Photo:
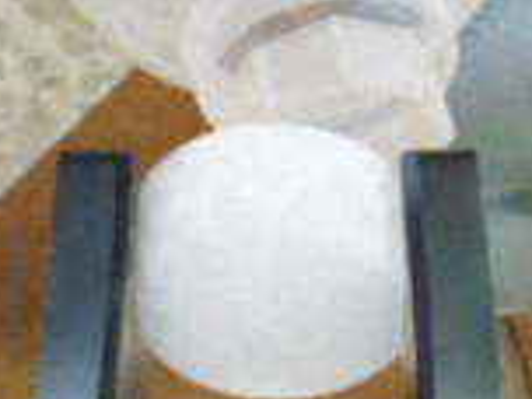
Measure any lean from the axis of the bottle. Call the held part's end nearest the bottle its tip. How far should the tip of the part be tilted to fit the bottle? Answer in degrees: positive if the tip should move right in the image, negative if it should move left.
-8°
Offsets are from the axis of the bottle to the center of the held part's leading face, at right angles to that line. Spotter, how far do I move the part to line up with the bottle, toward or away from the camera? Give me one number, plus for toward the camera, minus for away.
+1.1 mm
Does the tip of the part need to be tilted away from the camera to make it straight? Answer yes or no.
no
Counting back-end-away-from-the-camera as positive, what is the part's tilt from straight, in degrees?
-10 degrees
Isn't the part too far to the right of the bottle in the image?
No
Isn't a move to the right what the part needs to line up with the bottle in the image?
Yes
